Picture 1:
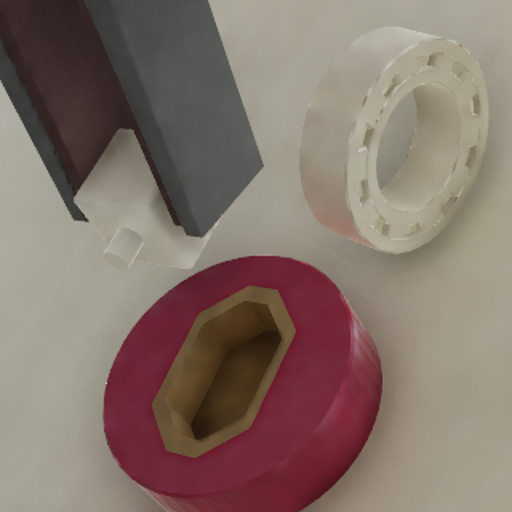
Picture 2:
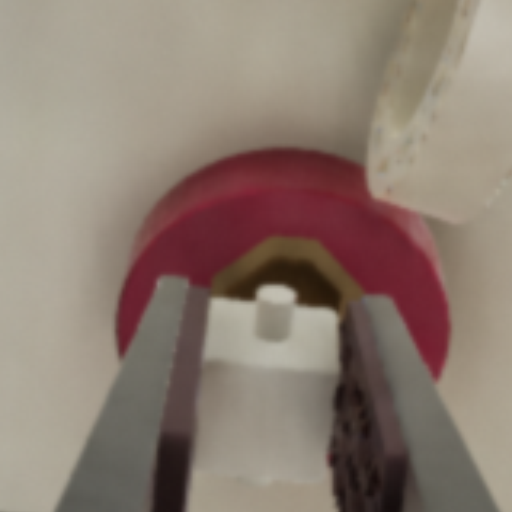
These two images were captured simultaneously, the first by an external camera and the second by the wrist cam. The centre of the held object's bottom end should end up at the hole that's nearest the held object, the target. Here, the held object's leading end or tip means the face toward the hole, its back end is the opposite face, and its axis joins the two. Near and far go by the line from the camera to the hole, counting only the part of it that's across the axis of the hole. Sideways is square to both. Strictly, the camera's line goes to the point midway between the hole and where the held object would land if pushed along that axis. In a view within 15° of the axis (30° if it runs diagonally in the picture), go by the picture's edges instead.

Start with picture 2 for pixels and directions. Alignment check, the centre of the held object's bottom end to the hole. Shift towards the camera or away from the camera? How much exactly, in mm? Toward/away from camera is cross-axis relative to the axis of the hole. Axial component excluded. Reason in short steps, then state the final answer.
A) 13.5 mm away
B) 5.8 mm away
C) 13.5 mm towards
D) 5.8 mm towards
Picture 2: leading end at (265, 356), hole at (280, 340)
Picture 1: leading end at (176, 228), hole at (223, 368)
Let g be the gap along the axis, d the offset away from picture 2's camera, and s the offset to the right in picture 2
s ≈ -2.1 mm
In picture 2 it looks 2.1 mm out along the axis: 0.53 g + 0.85 d + 0.01 s = 2.1
In picture 1 it looks 24.2 mm out along the axis: 0.68 g - 0.41 d - 0.61 s = 24.2
Solving: g = 25.6 mm, d = -13.5 mm
So: A
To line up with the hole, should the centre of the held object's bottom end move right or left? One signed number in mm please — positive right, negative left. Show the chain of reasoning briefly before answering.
Leading end at (265, 356), hole at (280, 340)
Gap along the axis ≈ 25.5 mm
Pushed straight in, it lands at (269, 264)
Its miss has a component of 13.6 px left
Scale that way ≈ 6.53 px/mm
Offset = 13.6 / 6.53 = 2.1 mm
So: 2.1
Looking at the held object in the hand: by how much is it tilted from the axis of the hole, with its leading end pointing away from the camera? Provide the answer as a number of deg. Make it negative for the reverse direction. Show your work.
Leading end at (265, 356)
10 mm back along its center line: (264, 395)
If it were straight, that would be at (264, 398)
The difference has a component of 3.1 px towards the camera
At about 6.38 px/mm, that's 3.1 / 6.38 = 0.5 mm
Its back end leans asin(0.5 / 10) = 3° that way, so its leading end points away from the camera
So: 3
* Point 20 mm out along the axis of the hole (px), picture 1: (172, 310)
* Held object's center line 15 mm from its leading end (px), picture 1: (137, 174)
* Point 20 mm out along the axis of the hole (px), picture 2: (279, 414)
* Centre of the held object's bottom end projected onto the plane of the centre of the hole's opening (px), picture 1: (239, 306)
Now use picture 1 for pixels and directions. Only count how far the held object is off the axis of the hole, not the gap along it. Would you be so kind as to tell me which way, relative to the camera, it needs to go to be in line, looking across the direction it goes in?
Toward the camera
